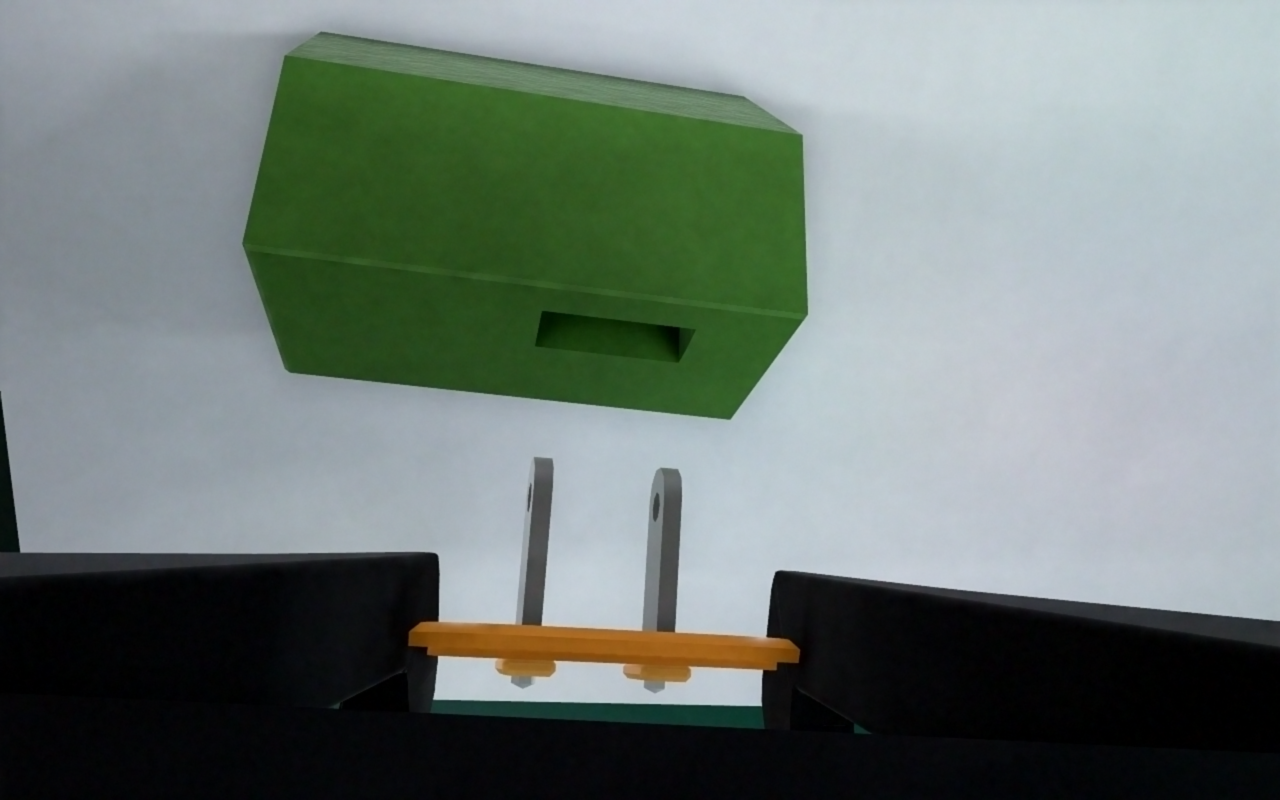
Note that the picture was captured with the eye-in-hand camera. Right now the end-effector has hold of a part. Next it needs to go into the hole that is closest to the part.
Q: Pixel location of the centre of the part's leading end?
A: (605, 464)
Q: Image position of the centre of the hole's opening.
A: (613, 338)
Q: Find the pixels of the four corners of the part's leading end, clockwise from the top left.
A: (535, 453), (682, 465), (669, 474), (529, 463)
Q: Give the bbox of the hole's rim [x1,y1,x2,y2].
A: [534, 310, 696, 362]
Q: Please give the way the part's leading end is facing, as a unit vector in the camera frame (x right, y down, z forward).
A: [0.04, -0.97, 0.25]
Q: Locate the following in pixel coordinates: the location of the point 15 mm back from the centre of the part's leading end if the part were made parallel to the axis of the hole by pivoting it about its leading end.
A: (596, 620)
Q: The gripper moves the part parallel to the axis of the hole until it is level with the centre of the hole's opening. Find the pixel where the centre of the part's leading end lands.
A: (614, 293)
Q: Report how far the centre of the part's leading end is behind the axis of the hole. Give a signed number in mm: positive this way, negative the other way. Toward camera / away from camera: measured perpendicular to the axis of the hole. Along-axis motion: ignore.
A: -10.3
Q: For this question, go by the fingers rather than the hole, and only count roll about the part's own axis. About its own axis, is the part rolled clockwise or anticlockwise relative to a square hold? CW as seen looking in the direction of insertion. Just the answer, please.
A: Clockwise
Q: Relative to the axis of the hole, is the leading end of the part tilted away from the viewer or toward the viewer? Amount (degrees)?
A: 8° toward
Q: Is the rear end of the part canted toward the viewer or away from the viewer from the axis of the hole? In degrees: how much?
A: 8° away
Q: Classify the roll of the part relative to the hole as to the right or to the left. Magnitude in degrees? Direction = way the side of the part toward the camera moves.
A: 2° right
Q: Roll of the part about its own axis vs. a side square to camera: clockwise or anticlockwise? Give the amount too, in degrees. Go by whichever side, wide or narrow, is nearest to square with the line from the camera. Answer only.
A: 10° clockwise
